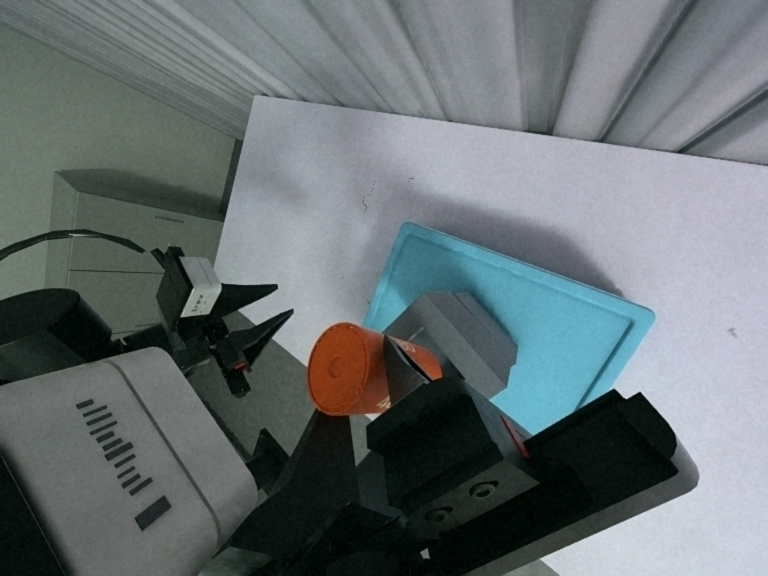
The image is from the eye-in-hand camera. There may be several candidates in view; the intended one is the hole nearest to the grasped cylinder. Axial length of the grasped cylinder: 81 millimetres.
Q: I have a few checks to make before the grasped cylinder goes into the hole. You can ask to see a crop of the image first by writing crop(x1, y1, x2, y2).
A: crop(270, 270, 520, 520)
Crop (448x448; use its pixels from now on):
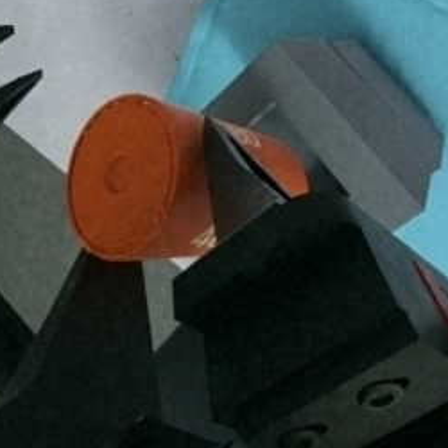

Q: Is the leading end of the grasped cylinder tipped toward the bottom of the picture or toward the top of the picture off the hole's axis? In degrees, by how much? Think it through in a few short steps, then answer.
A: Leading end at (257, 191)
50 mm back along its center line: (183, 181)
If it were straight, that would be at (198, 240)
The difference has a component of 50.8 px toward the top of the picture
At about 3.01 px/mm, that's 50.8 / 3.01 = 16.9 mm
Its back end leans asin(16.9 / 50) = 20° that way, so its leading end points toward the bottom of the picture
Answer: Down, 20°

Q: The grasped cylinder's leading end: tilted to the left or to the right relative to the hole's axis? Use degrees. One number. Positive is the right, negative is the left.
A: 9

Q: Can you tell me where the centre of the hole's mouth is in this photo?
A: (270, 179)

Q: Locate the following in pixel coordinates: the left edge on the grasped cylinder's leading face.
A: (212, 183)

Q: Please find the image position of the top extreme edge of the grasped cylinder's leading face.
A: (266, 136)

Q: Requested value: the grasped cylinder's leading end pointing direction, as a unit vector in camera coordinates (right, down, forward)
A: [0.59, 0.33, 0.74]

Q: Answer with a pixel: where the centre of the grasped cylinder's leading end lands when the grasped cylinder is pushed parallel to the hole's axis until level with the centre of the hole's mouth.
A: (271, 179)
